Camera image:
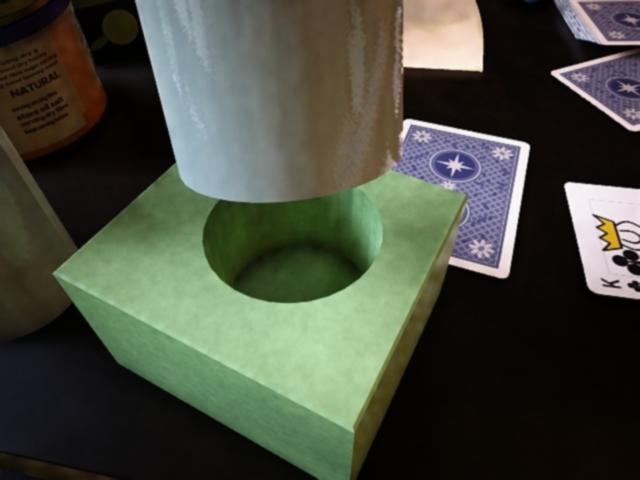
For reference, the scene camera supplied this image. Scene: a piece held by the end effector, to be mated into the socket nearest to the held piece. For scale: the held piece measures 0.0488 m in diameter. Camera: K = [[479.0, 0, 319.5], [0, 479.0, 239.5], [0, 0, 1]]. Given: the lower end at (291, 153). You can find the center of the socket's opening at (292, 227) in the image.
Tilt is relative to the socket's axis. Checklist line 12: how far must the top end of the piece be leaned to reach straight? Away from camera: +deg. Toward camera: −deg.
-19°

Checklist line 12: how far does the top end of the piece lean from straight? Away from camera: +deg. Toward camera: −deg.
19°

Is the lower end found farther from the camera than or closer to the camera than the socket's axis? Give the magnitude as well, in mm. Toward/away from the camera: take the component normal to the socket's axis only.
6.3 mm closer

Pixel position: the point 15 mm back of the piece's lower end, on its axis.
(282, 84)

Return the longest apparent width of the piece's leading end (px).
224

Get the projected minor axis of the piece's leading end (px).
79

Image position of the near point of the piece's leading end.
(294, 201)

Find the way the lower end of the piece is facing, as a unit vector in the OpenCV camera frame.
[0.09, 0.86, 0.51]

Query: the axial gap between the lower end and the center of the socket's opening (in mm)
31.3

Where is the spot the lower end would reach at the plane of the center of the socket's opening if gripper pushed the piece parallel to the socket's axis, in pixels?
(298, 244)

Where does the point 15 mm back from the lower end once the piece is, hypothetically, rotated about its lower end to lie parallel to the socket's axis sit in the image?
(286, 93)

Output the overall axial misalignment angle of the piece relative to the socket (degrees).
19
